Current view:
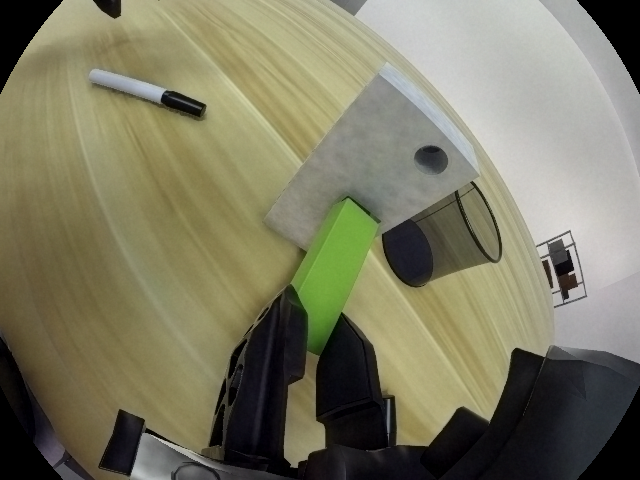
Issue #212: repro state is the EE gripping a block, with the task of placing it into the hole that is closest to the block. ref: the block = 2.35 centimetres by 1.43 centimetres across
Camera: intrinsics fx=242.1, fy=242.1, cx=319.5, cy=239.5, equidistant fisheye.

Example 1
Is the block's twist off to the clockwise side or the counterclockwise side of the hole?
clockwise

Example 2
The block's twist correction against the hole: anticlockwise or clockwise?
The twist correction is anticlockwise.

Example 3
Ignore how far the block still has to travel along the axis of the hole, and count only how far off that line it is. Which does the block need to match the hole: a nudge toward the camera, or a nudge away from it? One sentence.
It needs a nudge away from the camera.

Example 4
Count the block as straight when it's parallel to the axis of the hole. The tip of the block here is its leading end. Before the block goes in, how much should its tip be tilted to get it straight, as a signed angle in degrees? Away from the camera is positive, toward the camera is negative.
+10°

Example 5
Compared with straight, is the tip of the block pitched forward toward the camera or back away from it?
The tip is pitched forward toward the camera.

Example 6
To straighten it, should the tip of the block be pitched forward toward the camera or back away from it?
The tip should be pitched back away from the camera.

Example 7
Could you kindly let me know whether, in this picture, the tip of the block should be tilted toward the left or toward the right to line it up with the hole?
The tip should be tilted toward the left.

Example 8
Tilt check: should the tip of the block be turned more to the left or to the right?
left

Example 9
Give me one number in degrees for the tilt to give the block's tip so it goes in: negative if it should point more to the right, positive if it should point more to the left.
+5°
